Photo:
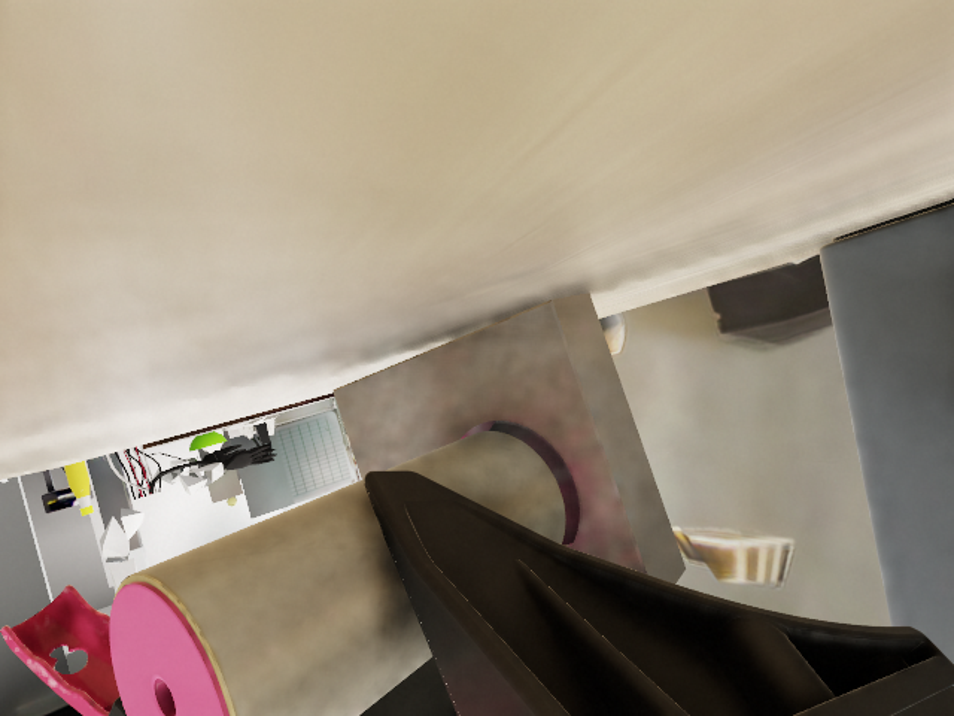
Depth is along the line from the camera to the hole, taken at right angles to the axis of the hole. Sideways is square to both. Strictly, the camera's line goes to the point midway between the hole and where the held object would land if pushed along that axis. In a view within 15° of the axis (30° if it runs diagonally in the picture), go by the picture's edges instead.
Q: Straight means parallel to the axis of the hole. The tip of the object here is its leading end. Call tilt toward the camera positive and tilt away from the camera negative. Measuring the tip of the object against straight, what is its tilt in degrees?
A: +2°
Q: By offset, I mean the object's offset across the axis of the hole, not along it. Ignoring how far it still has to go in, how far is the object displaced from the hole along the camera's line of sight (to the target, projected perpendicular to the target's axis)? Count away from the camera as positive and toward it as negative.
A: +2 mm
